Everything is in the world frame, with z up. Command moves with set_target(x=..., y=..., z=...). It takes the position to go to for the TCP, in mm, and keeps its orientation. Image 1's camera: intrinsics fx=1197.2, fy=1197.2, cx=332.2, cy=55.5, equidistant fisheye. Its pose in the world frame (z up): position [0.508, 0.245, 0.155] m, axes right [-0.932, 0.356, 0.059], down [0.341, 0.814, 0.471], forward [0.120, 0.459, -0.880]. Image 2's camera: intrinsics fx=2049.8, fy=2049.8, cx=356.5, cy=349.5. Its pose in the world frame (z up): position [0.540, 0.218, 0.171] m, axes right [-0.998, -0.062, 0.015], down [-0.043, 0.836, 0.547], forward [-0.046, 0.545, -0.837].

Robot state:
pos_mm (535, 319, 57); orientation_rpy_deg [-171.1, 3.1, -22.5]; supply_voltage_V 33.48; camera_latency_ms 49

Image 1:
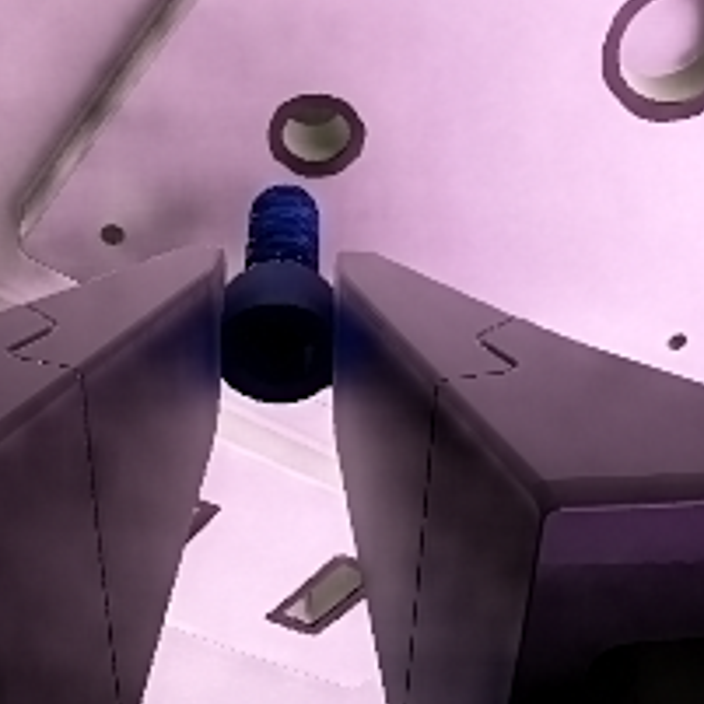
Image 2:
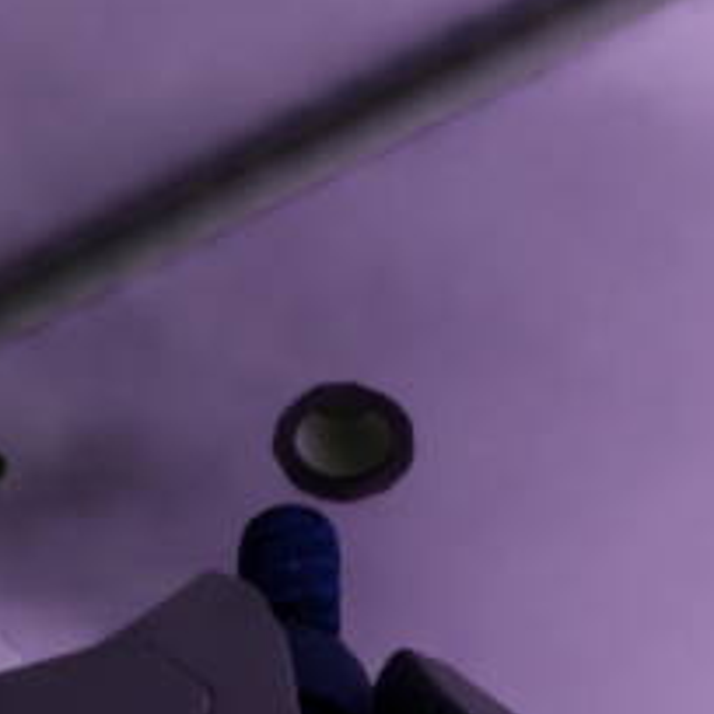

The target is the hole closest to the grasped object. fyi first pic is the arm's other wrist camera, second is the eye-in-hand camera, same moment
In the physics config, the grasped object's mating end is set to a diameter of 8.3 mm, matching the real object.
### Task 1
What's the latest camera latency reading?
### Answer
49 ms
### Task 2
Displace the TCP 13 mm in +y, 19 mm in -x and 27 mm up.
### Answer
set_target(x=516, y=332, z=84)
